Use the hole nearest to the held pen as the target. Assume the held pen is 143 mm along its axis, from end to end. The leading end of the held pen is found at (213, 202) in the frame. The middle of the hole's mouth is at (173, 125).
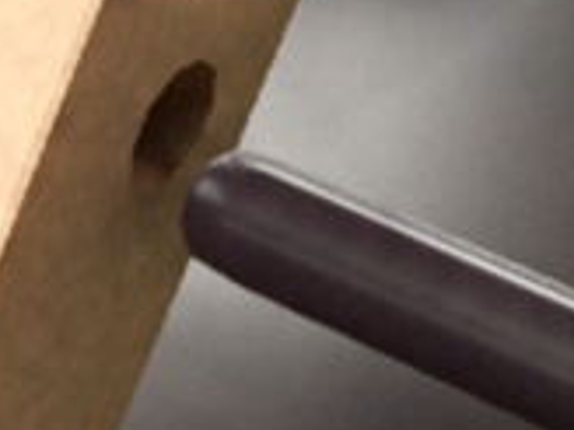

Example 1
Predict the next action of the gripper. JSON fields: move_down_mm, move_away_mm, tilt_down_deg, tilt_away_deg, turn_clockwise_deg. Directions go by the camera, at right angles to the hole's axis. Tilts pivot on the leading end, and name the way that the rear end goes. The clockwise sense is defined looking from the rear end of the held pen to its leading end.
{"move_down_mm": -3.2, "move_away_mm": 0.6, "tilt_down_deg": 3, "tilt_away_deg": 10, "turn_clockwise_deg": 0}
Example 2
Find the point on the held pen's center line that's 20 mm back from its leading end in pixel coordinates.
(457, 314)
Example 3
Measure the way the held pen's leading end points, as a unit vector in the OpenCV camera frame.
[-0.74, -0.38, 0.55]
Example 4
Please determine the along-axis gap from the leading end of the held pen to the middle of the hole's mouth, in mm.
5.4 mm
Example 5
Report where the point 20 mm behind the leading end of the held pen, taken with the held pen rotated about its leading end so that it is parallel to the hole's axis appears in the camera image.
(467, 339)
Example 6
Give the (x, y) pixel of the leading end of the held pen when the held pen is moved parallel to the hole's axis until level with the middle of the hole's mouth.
(147, 166)
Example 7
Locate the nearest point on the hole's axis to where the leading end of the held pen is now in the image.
(238, 160)
